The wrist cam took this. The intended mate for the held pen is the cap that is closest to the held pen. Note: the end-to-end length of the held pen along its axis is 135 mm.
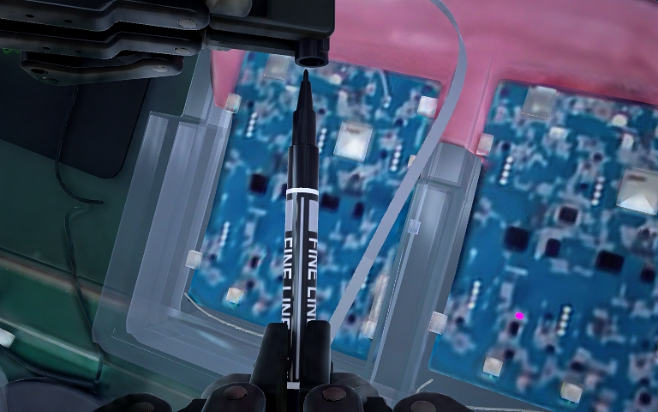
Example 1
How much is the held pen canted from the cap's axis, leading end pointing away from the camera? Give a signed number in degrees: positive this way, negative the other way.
+6
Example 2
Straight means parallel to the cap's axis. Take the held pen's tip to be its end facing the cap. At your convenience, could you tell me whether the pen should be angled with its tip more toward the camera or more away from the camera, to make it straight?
Toward
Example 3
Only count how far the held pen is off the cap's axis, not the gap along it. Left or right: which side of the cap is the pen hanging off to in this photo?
left
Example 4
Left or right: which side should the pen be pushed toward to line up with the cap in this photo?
right
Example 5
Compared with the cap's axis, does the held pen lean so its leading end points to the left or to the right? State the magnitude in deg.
0 degrees
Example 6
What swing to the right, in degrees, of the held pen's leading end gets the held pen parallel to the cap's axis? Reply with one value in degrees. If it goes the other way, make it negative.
0
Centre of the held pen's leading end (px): [306, 69]
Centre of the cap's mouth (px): [311, 61]
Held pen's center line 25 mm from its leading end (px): [303, 144]
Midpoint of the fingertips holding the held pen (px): [298, 353]
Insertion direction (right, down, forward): [0.02, -1.00, 0.08]
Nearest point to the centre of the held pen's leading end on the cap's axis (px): [311, 69]
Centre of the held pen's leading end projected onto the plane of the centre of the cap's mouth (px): [306, 61]
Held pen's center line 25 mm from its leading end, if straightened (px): [304, 146]
